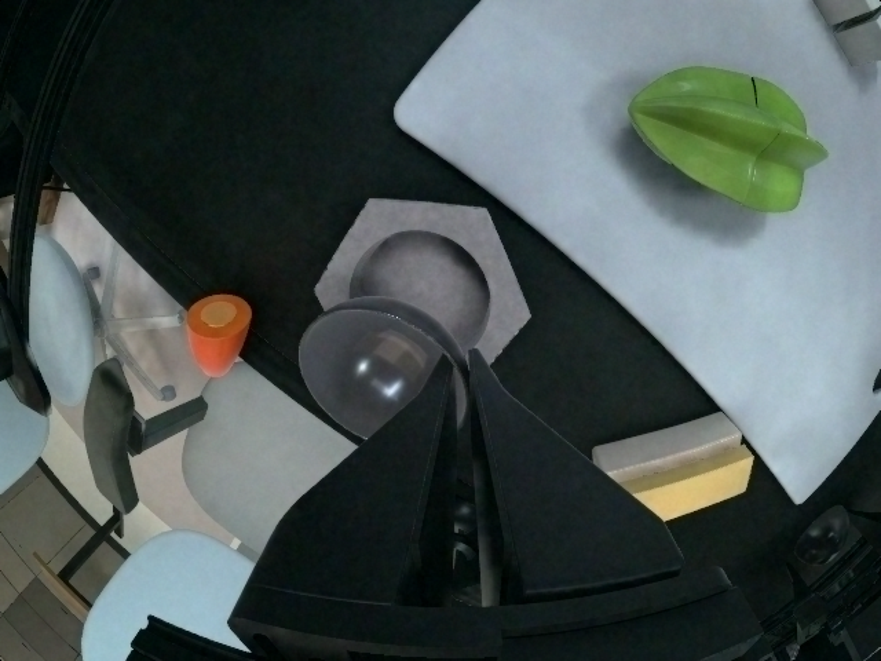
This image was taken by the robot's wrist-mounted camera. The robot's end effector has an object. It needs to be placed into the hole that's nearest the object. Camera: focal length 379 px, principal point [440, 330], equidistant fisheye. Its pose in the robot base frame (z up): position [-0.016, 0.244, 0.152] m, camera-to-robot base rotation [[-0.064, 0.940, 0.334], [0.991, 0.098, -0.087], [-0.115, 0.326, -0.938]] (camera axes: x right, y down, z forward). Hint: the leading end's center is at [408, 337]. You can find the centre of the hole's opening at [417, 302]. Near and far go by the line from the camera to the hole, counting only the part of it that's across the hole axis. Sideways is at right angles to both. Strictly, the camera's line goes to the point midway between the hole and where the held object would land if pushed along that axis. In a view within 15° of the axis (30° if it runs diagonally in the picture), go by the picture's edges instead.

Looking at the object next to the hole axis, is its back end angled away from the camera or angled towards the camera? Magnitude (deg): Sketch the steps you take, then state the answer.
Leading end at [408, 337]
20 mm back along its center line: [385, 375]
If it were straight, that would be at [394, 361]
The difference has a component of 17.4 px away from the camera
At about 3.07 px/mm, that's 17.4 / 3.07 = 5.7 mm
Its back end leans asin(5.7 / 20) = 17° that way, so its leading end points towards the camera
Final answer: 17° away
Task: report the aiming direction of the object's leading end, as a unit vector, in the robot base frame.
[-0.25, 0.13, -0.96]
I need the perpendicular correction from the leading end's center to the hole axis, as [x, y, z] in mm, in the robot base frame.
[-10.8, 2.0, 0.0]
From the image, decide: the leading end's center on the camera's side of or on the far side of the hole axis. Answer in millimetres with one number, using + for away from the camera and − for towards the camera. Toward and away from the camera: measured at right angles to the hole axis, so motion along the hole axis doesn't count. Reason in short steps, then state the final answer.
Leading end at [408, 337], hole at [417, 302]
Gap along the axis ≈ 4.8 mm
Pushed straight in, it lands at [410, 332]
Its miss has a component of 29.2 px away from the camera
Scale that way ≈ 2.79 px/mm
Offset = 29.2 / 2.79 = 10.5 mm
Final answer: 10.5
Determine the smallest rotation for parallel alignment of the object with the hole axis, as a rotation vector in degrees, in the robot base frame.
[-8, -15, 0]
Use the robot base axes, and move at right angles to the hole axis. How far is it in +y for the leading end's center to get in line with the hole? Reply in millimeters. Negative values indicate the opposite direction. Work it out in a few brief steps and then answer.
Move right ≈ -3.2 mm, along [0.46, 0.89, 0.00]
Move away from the camera ≈ -10.4 mm, along [0.89, -0.46, 0.00]
y: -3.2 × 0.89 + -10.4 × -0.46 = 1.9 mm
Final answer: 1.9
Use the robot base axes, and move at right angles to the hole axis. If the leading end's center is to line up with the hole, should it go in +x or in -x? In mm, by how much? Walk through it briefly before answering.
Move right ≈ -3.2 mm, along [0.46, 0.89, 0.00]
Move away from the camera ≈ -10.4 mm, along [0.89, -0.46, 0.00]
x: -3.2 × 0.46 + -10.4 × 0.89 = -10.7 mm
Final answer: 10.7 mm -x
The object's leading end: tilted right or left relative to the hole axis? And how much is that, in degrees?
0°
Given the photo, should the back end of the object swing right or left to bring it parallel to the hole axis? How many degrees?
0°
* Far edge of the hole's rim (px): [384, 358]
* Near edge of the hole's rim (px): [456, 240]
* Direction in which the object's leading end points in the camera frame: [0.26, -0.54, 0.80]
